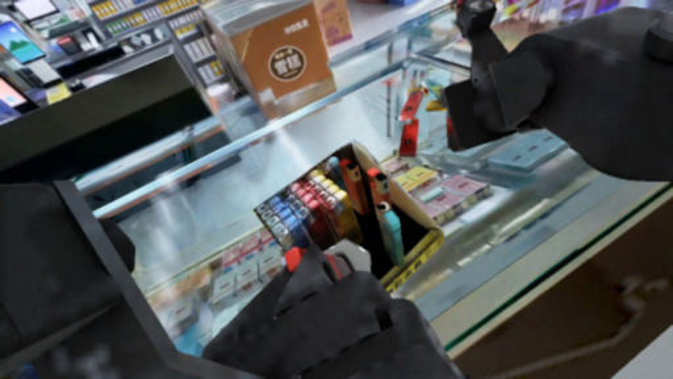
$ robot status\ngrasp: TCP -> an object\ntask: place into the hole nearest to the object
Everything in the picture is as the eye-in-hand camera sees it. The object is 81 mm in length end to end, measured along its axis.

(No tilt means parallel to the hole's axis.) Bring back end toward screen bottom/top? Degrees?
Toward screen bottom, 9.7°

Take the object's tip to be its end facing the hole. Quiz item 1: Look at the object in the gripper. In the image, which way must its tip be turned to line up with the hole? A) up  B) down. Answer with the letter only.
A

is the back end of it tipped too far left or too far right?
left
